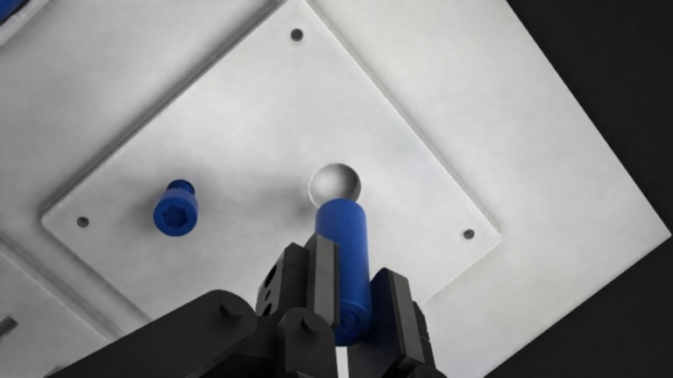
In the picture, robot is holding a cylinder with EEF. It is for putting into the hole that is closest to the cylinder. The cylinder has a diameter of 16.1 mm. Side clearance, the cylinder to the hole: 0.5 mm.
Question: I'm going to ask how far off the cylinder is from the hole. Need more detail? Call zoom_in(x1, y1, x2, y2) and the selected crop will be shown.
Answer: zoom_in(220, 80, 460, 320)
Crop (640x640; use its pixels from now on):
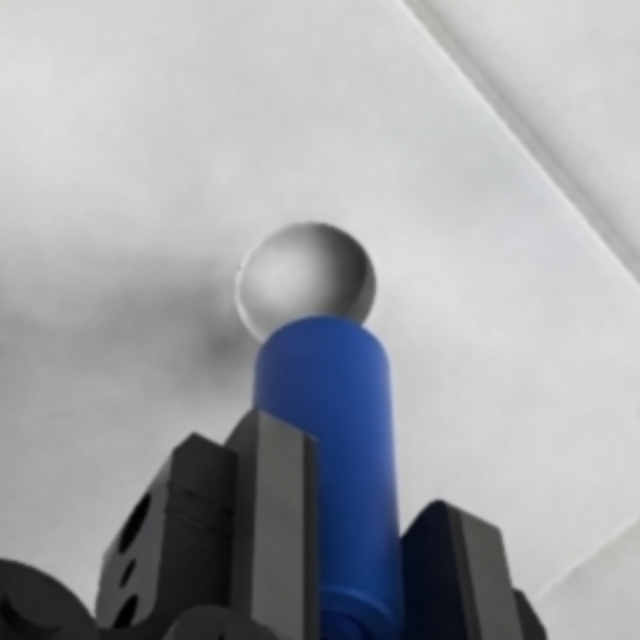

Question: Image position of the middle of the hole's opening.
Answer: (305, 289)

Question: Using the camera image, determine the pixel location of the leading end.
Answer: (322, 371)

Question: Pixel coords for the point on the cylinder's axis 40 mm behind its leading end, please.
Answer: (322, 590)

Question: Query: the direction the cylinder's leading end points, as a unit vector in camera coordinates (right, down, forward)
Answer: [0.01, -0.51, 0.86]

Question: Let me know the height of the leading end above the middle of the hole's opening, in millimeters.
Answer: 12.8 mm

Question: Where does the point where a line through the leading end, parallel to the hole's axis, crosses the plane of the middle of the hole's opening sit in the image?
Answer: (308, 331)

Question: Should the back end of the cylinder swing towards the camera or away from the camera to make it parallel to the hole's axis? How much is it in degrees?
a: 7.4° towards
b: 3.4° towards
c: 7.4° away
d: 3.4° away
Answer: a

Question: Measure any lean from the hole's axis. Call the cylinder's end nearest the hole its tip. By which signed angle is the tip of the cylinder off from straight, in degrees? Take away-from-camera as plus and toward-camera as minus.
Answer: -7.4°

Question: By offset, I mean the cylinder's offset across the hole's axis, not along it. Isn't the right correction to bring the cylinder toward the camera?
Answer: Yes

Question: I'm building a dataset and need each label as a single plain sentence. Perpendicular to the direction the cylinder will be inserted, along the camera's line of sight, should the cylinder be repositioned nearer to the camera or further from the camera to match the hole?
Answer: It should be repositioned nearer to the camera.

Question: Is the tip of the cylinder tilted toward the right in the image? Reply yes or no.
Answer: yes
